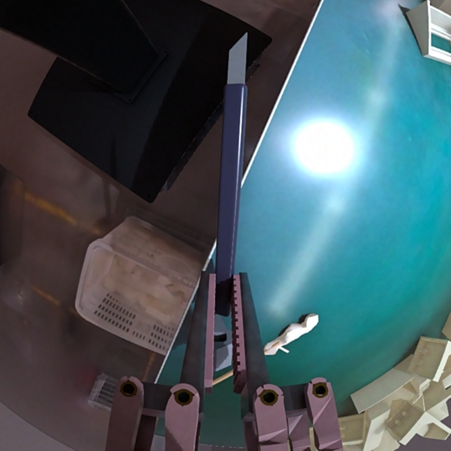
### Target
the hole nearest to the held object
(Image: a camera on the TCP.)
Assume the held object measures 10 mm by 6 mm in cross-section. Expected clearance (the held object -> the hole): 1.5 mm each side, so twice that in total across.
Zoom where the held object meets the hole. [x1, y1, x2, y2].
[160, 260, 280, 380]
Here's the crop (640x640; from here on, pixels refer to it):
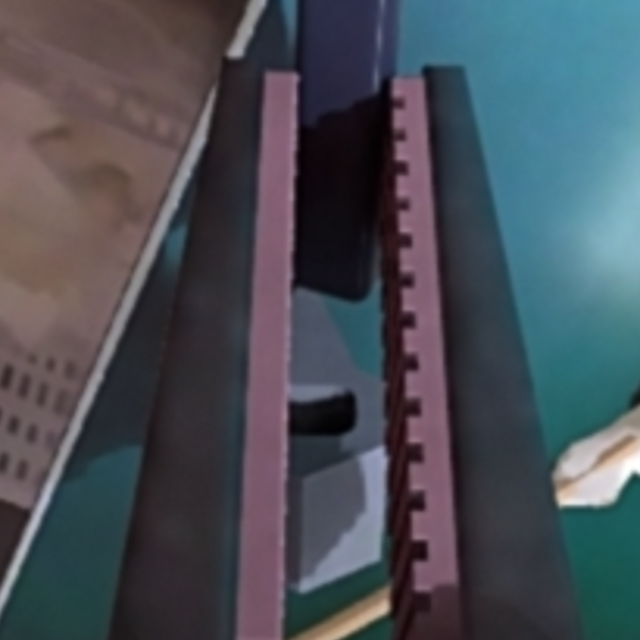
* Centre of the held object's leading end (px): (331, 286)
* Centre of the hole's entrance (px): (303, 409)
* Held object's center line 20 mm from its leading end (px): (340, 140)
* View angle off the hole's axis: 44.6 degrees
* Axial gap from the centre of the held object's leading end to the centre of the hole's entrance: 20 mm
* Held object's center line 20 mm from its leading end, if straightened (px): (336, 137)
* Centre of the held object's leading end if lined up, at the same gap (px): (306, 285)
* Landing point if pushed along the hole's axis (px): (327, 411)
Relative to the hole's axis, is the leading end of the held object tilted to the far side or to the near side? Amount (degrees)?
Far side, 1.7 degrees
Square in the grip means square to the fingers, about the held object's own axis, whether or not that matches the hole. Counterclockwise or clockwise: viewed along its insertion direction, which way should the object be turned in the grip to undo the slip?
It should be turned counterclockwise in the grip.
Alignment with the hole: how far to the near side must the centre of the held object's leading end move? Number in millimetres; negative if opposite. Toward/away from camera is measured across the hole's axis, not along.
0
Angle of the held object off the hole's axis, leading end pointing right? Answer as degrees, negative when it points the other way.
-1.2
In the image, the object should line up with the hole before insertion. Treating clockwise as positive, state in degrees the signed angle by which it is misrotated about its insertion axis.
+21.4°
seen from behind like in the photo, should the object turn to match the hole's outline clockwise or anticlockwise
anticlockwise
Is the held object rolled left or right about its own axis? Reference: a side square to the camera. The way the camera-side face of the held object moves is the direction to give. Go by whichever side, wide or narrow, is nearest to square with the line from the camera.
Left
